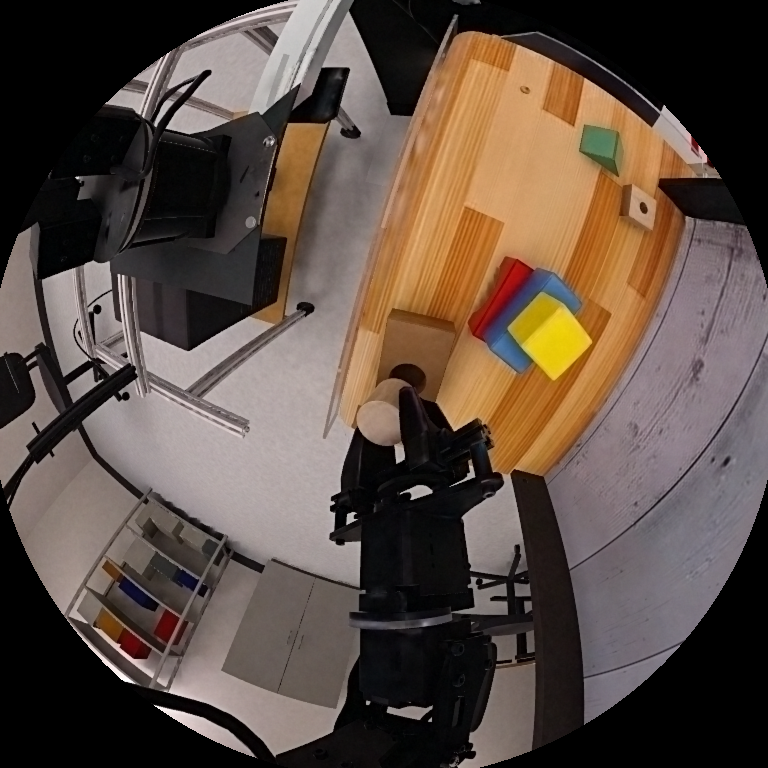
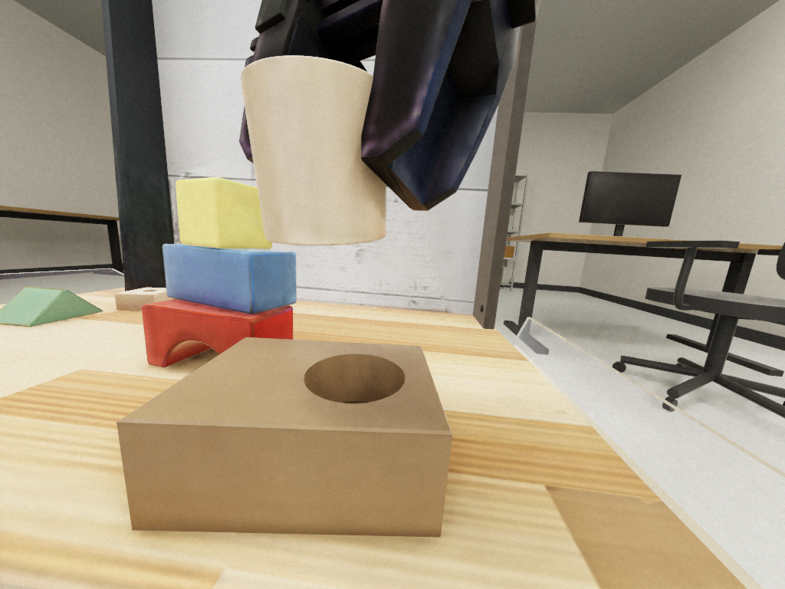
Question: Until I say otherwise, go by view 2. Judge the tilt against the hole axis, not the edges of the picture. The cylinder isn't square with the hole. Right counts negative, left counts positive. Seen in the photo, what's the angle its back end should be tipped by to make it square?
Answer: -5°
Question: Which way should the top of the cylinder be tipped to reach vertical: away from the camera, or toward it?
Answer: away
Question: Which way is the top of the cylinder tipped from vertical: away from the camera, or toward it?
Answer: toward
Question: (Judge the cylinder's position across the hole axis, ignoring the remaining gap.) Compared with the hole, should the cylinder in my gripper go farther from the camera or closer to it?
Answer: It should go farther from the camera.
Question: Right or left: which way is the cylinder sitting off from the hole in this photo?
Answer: left
